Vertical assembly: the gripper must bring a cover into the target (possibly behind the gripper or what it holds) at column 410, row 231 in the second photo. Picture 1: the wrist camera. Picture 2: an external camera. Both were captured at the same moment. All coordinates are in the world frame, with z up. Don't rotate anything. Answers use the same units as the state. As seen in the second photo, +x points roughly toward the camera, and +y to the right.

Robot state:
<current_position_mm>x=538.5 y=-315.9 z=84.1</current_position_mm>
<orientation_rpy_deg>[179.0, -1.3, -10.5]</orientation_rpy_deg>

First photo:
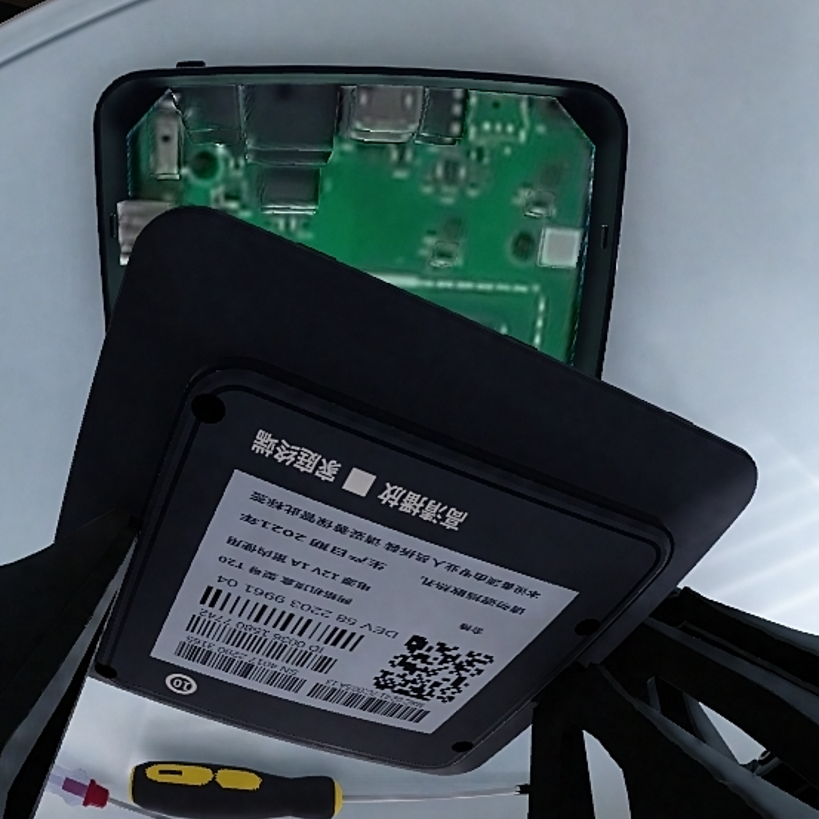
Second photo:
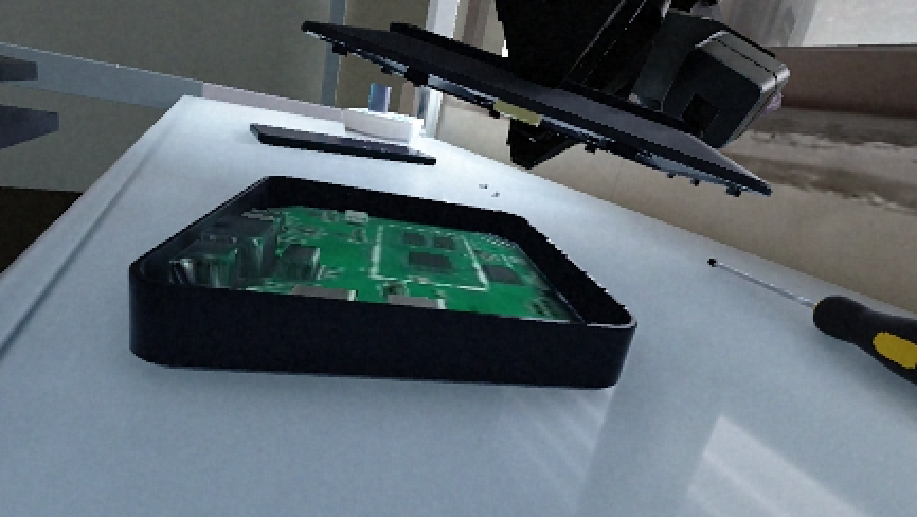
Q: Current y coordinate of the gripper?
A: -315.9
